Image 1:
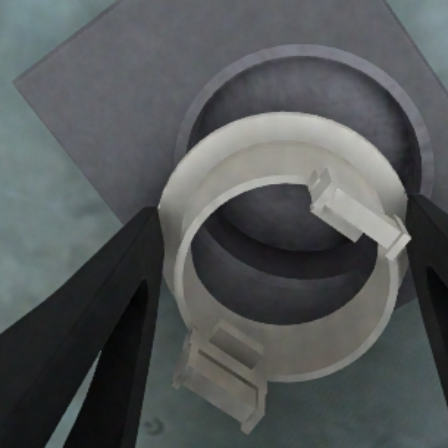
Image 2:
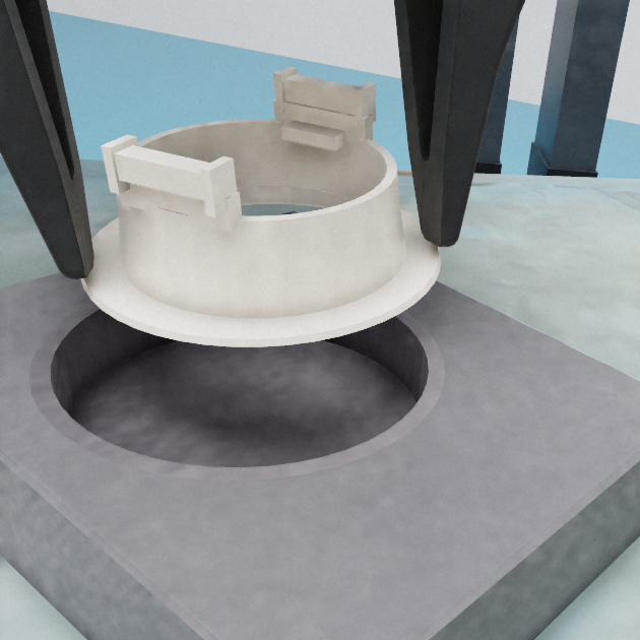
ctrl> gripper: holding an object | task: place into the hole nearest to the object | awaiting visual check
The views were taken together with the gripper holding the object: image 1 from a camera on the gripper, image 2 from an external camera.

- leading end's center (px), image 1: [283, 234]
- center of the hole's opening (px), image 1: [301, 172]
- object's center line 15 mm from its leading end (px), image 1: [285, 273]
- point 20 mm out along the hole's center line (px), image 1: [300, 209]
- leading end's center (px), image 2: [269, 259]
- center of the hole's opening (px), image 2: [251, 356]
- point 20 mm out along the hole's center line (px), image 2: [248, 254]
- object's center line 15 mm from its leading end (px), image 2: [262, 180]
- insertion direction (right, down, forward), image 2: [-0.15, 0.83, 0.54]
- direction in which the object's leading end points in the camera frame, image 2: [-0.09, 0.81, 0.58]
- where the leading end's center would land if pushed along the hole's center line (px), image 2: [270, 329]
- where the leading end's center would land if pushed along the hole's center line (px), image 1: [286, 205]
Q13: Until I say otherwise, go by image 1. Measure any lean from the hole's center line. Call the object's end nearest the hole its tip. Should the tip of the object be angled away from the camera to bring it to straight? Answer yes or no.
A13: no
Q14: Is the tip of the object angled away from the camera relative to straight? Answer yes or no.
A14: yes
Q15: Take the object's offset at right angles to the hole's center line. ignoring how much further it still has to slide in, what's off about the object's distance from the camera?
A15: it's too far
